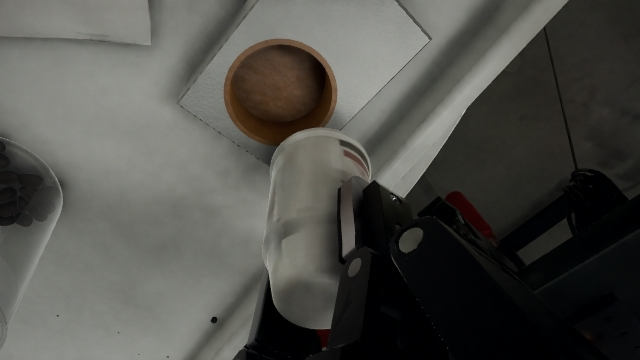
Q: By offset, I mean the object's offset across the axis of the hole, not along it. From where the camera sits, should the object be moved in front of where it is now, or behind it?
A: in front
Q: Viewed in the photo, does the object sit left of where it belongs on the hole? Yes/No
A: No
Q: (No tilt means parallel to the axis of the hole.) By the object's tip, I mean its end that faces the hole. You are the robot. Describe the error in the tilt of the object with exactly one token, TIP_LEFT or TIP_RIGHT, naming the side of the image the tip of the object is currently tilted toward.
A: TIP_RIGHT
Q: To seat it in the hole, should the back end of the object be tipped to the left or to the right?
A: right
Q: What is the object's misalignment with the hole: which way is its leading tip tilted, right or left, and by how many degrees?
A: Right, 7.4 degrees
